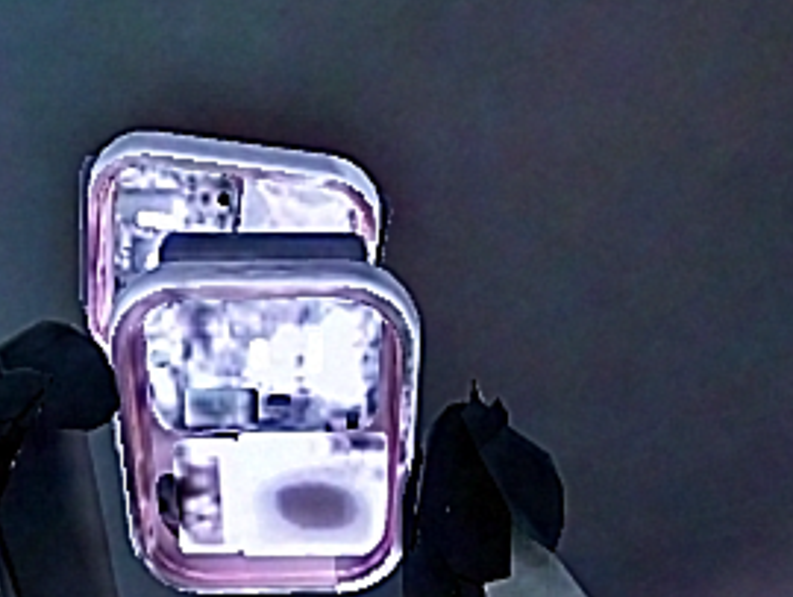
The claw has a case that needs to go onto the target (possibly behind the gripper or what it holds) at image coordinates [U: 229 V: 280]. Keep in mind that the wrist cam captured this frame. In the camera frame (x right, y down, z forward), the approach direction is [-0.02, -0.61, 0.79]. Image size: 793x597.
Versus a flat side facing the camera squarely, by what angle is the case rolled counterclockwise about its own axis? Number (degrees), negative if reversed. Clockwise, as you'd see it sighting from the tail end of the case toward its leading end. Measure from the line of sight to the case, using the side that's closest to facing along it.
5

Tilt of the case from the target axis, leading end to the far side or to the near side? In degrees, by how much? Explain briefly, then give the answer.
If it were straight, the case would be seen about 32° from end-on
It's seen about 27° from end-on
Its tail end leans 32 - 27 = 5° to the near side, so its leading end points to the far side
Answer: far side, 5°

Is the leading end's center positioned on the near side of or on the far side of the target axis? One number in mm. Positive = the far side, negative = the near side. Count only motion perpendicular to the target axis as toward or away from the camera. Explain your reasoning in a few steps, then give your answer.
Leading end at x=269, y=408, target at x=229, y=280
Gap along the axis ≈ 30.9 mm
Pushed straight on, it lands at x=272, y=306
Its miss has a component of 21.6 px to the far side
Scale that way ≈ 5.76 px/mm
Offset = 21.6 / 5.76 = 3.8 mm
Answer: 3.8
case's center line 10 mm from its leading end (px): x=267, y=444
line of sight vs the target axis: 25°
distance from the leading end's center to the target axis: 8.1 mm
